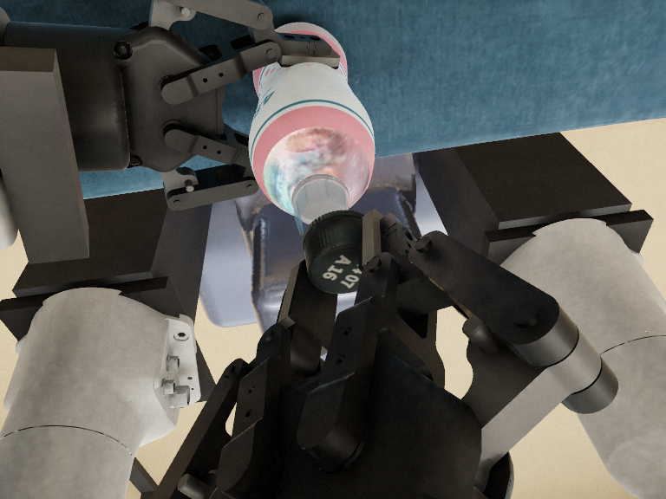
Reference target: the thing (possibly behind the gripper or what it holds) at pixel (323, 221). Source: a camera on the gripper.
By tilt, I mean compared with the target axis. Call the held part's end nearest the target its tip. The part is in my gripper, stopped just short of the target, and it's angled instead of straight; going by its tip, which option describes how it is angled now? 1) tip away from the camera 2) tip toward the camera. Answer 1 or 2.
2
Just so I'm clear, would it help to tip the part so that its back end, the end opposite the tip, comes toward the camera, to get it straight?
Yes
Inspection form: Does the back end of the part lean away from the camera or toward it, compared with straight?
The back end leans 6.3° away from the camera.
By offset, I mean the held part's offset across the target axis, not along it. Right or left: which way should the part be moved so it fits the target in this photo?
left
